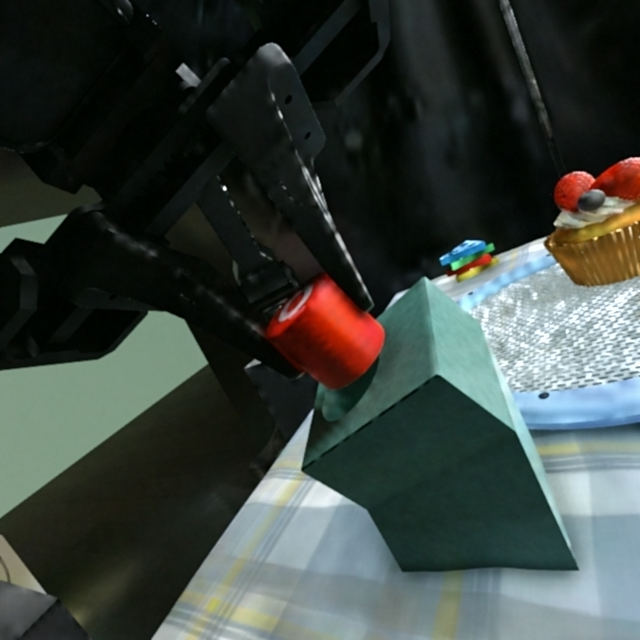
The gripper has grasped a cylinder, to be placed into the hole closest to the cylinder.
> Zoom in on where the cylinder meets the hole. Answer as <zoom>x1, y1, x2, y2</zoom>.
<zoom>230, 240, 470, 480</zoom>
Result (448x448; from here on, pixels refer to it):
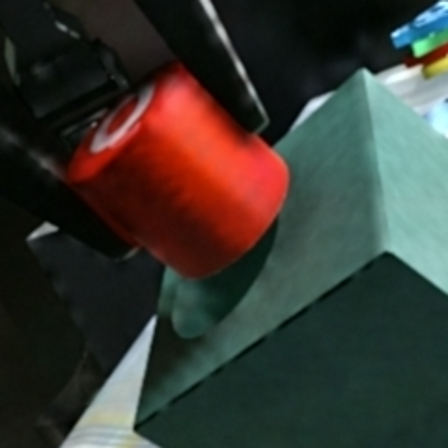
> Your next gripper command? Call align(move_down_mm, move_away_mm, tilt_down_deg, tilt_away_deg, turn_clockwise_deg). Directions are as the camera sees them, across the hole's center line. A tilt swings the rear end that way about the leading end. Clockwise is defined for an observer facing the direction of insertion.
align(8.1, 4.2, 7, 4, 0)
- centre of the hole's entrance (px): [223, 263]
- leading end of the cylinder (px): [229, 217]
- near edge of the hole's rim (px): [251, 286]
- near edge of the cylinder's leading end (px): [261, 237]
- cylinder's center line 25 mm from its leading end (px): [137, 132]
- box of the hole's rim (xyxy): [172, 195, 278, 337]
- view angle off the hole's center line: 67°
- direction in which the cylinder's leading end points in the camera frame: [0.70, 0.65, 0.31]
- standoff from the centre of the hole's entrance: 6.0 mm
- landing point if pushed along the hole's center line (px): [253, 234]
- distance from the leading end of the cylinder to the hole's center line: 9.2 mm
